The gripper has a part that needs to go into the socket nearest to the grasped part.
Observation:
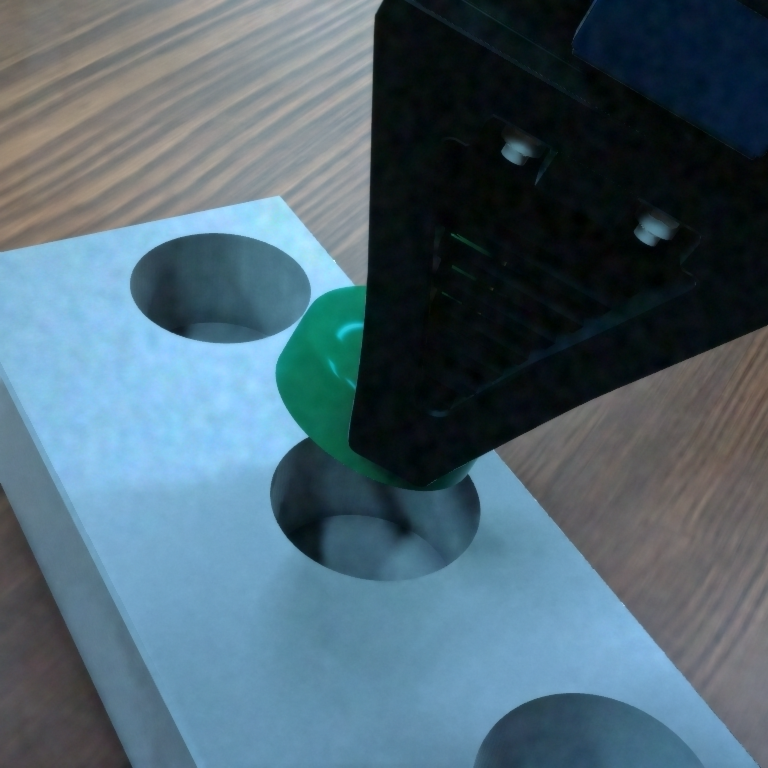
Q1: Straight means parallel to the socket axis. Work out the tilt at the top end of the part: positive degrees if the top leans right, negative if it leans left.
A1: +19°

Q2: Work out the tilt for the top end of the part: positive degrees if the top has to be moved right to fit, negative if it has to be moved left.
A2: -19°

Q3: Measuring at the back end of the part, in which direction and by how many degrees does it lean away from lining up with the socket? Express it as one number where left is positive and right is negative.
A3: -19°

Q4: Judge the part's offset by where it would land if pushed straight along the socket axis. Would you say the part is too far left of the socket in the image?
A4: Yes

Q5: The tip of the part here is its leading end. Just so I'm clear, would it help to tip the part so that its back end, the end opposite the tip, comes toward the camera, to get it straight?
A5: Yes

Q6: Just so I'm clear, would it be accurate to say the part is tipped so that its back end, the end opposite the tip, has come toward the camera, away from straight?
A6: No
